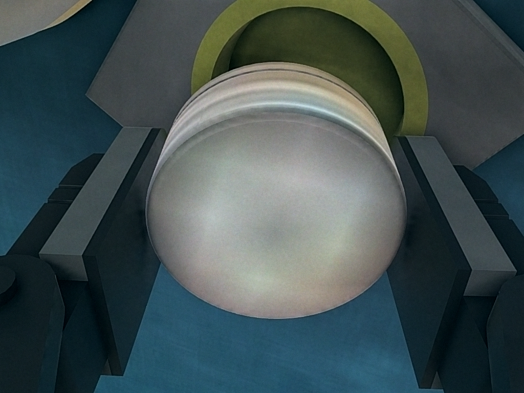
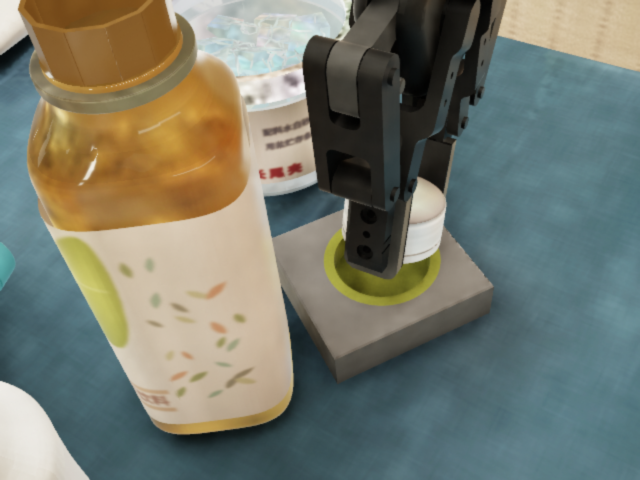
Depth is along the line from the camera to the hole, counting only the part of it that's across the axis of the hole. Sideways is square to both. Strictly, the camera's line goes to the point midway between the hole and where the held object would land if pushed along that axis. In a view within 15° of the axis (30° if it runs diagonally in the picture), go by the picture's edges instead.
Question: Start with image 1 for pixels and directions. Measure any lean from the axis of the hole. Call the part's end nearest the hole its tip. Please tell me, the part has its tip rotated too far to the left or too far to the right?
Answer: Too far to the left.
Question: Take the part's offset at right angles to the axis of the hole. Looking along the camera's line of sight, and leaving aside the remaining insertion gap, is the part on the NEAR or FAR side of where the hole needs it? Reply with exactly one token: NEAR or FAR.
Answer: FAR
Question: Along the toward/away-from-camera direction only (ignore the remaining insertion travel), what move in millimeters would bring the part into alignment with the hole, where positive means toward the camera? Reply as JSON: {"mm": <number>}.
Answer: {"mm": 4.2}
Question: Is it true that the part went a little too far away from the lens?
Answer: Yes
